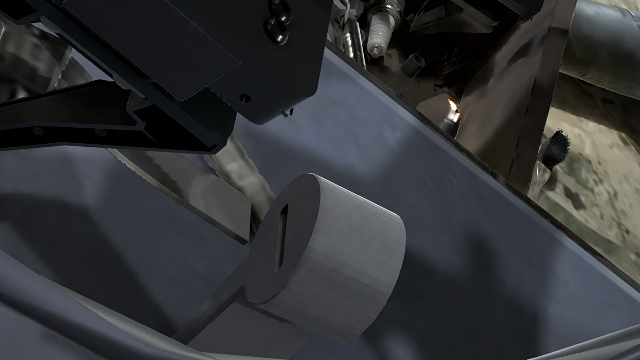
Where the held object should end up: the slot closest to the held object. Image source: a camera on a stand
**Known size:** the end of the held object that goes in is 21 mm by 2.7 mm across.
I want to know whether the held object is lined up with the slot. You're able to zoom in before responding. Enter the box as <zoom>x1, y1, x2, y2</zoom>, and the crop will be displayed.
<zoom>110, 90, 370, 350</zoom>
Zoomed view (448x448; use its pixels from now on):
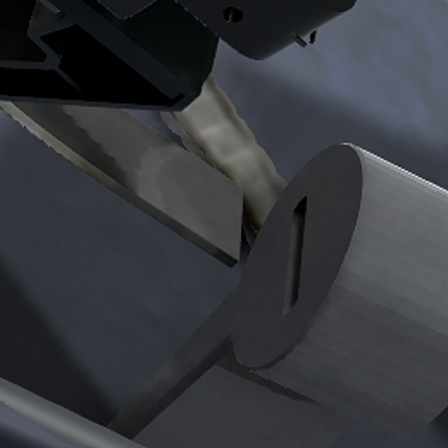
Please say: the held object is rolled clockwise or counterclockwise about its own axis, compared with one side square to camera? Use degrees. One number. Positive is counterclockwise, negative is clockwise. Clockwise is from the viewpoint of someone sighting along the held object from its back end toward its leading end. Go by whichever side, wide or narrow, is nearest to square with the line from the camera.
-31
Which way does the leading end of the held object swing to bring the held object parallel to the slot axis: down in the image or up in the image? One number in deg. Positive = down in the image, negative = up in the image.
-4
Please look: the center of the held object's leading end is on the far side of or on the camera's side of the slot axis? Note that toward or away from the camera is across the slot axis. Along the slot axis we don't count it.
Far side
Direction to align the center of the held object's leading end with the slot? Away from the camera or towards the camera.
Towards
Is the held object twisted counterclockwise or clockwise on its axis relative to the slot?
Counterclockwise
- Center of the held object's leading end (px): [240, 229]
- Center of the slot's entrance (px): [295, 254]
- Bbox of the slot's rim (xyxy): [282, 193, 307, 317]
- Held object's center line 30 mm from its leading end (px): [78, 136]
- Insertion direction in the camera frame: [0.83, 0.41, 0.37]
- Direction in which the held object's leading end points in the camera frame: [0.80, 0.47, 0.38]
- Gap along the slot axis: 0.81 cm
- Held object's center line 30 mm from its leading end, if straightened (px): [71, 149]
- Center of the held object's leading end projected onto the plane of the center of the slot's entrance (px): [284, 250]
